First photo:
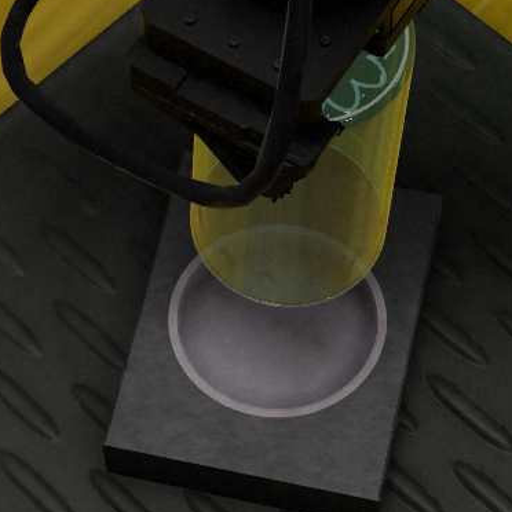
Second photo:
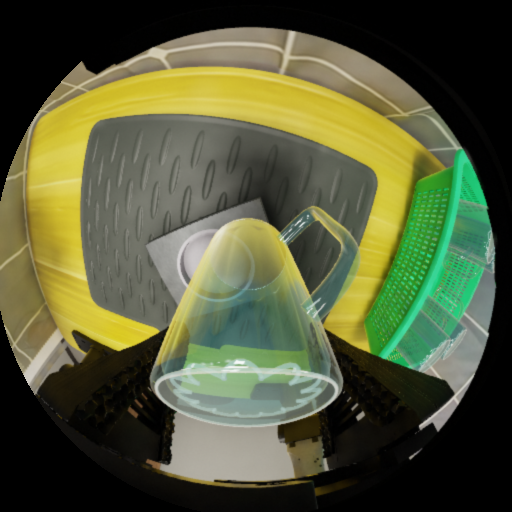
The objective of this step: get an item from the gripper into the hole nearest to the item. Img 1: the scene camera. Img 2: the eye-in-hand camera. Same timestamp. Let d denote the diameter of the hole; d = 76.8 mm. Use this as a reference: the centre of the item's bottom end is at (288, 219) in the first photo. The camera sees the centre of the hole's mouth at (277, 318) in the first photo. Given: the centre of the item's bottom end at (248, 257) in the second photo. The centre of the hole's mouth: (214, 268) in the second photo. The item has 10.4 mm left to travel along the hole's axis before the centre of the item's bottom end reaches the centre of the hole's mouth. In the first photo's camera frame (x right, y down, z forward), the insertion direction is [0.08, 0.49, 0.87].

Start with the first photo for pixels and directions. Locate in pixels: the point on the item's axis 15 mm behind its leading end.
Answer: (290, 201)

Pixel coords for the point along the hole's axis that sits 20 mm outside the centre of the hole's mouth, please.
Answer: (277, 293)

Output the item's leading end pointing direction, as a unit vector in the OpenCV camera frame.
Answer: [0.03, 0.44, 0.90]

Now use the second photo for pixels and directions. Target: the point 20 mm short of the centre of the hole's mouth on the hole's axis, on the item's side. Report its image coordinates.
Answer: (211, 277)

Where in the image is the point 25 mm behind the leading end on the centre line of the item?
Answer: (247, 270)

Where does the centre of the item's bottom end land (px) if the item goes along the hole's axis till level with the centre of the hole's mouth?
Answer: (247, 253)

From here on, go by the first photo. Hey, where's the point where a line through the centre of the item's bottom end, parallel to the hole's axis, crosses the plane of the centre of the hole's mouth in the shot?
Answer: (287, 232)

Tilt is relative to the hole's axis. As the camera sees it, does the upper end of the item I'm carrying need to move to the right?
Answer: No

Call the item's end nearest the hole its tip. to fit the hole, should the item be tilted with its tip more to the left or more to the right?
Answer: right

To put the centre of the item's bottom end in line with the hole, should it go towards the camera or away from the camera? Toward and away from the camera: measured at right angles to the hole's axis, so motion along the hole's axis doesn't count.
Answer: towards

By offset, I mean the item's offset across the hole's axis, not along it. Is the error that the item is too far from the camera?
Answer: Yes

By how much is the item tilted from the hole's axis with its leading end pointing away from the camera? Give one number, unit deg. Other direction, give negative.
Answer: 3

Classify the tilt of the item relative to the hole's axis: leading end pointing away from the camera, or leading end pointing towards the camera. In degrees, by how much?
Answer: 3 degrees away
